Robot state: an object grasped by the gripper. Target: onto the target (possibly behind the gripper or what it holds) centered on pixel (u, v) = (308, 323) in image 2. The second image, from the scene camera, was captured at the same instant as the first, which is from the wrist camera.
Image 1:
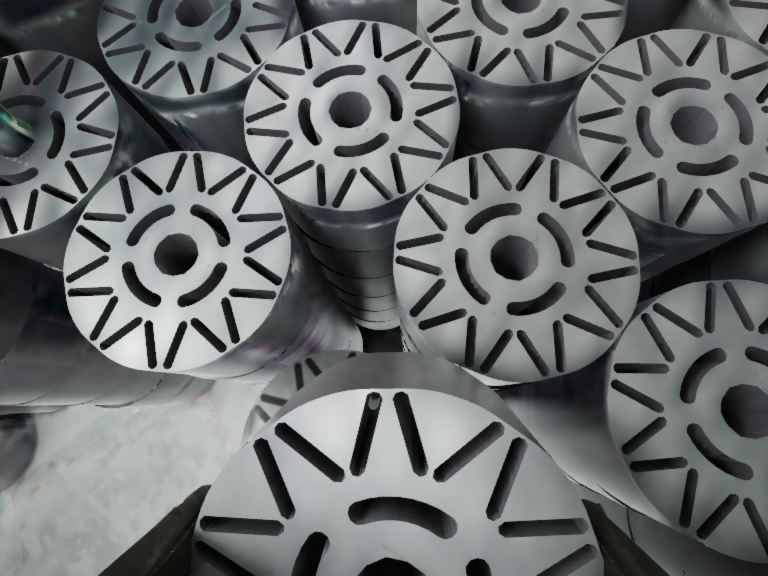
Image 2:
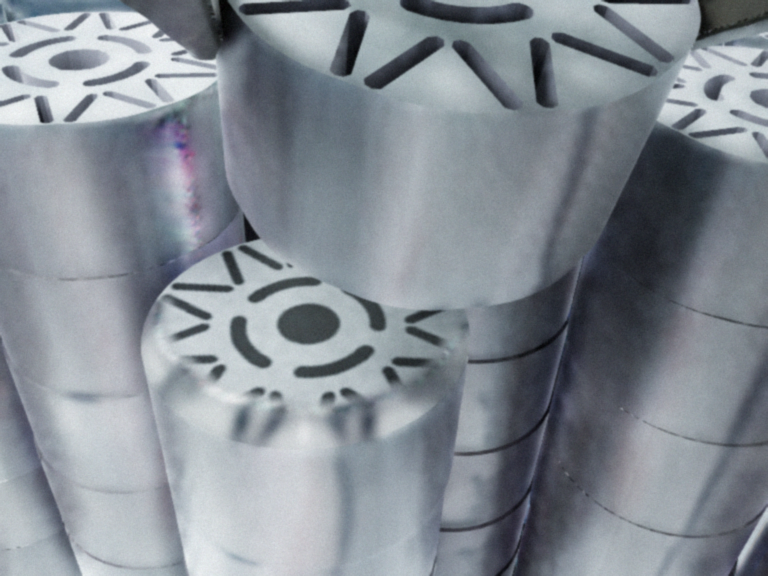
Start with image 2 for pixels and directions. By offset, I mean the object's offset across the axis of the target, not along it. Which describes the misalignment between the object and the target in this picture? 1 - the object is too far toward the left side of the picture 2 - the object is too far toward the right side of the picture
2
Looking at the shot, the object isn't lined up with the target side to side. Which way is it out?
Right
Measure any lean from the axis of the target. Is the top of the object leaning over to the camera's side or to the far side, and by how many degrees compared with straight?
To the camera's side, 14 degrees.
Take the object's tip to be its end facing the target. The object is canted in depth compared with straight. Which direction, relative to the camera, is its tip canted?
Away from the camera
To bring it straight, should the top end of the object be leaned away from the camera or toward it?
Lean it 14 degrees away from the camera.
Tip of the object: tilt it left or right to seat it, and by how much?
Right by 3°
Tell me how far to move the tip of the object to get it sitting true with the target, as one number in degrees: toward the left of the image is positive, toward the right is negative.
-3°
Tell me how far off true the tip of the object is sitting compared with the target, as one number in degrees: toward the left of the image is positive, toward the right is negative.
3°
